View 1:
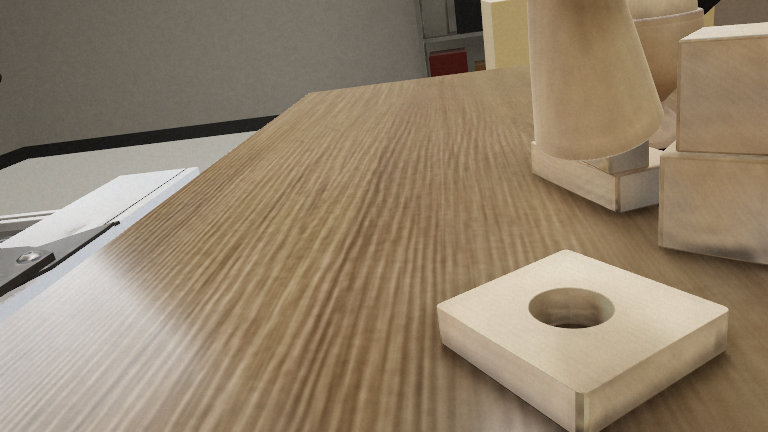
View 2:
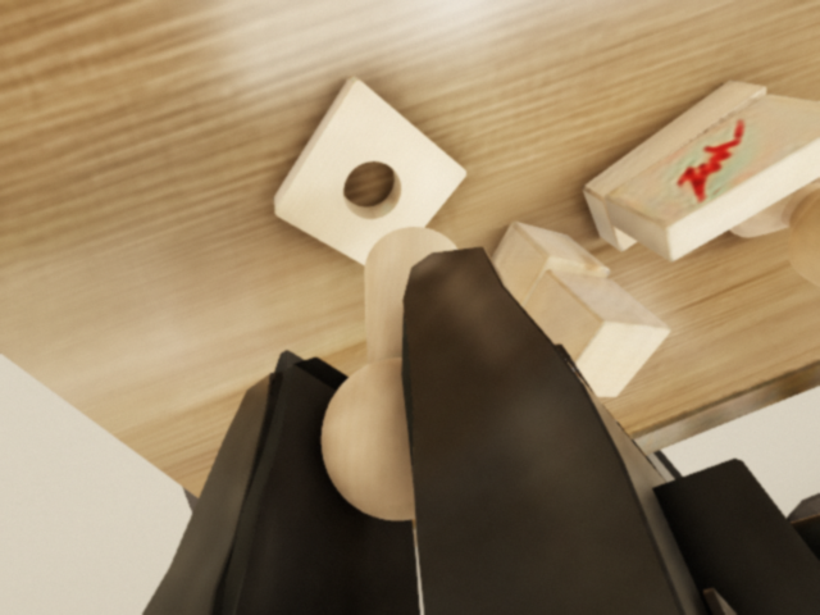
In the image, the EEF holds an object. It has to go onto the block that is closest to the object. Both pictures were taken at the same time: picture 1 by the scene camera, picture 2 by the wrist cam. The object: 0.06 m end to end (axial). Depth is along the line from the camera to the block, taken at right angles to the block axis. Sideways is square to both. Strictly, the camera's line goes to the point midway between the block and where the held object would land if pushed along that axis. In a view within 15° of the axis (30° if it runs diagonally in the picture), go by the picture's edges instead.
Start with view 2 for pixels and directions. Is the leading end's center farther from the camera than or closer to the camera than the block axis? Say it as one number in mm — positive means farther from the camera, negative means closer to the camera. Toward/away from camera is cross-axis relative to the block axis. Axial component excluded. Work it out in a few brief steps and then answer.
View 2: leading end at [414, 274], block at [373, 193]
View 1: leading end at [596, 126], block at [572, 306]
Let g be the gap along the axis, d the offset away from view 2's camera, and s the offset to the right in view 2
s ≈ 0.3 mm
In view 2 it looks 21.3 mm out along the axis: 0.39 g + 0.92 d = 21.3
In view 1 it looks 35.6 mm out along the axis: 0.87 g + 0.15 d + 0.47 s = 35.6
Solving: g = 39.7 mm, d = 6.3 mm
Final answer: 6.3
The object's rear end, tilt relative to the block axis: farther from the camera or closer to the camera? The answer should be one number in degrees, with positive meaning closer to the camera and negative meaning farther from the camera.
14
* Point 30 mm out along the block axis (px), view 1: [568, 177]
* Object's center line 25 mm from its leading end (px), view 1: [574, 6]
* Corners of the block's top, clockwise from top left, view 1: [433, 305], [565, 248], [732, 308], [583, 397]
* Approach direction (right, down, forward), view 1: [0.14, 0.93, 0.34]
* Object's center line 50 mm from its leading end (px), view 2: [399, 433]
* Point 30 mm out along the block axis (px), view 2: [394, 237]
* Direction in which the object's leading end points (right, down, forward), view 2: [0.05, -0.50, 0.87]
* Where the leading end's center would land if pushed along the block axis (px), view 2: [382, 209]
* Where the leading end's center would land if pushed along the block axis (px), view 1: [599, 302]
